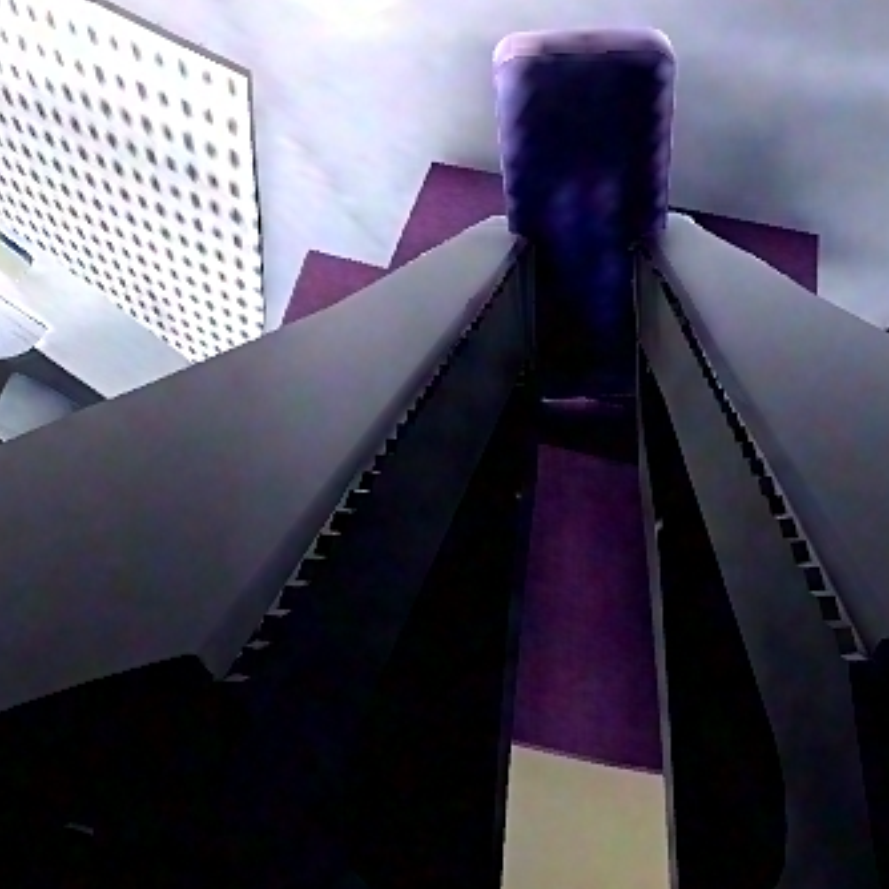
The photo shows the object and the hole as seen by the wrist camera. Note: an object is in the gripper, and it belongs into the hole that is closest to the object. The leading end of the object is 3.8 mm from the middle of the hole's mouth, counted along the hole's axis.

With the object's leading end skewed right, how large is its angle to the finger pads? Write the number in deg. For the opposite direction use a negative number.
0
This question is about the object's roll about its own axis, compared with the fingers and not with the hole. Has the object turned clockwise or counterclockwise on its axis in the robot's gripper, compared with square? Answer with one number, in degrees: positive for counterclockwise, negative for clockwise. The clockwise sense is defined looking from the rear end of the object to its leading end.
4
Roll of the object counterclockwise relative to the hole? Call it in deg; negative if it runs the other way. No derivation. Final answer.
17
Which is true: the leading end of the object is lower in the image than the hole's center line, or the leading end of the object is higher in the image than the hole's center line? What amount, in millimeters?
3.7 mm higher
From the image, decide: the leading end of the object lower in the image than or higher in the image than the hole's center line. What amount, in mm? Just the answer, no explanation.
3.7 mm higher
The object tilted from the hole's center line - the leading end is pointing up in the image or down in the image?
down
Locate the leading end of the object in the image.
(590, 384)
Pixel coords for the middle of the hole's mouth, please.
(590, 426)
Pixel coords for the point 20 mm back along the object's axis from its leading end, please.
(587, 240)
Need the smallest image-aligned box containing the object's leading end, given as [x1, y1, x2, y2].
[528, 365, 653, 403]
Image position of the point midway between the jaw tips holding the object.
(588, 270)
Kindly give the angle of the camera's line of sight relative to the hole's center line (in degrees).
10
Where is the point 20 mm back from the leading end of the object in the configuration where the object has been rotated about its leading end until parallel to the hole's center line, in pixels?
(591, 326)
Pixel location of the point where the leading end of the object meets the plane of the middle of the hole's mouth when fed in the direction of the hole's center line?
(589, 392)
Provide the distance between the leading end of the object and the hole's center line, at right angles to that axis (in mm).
3.7
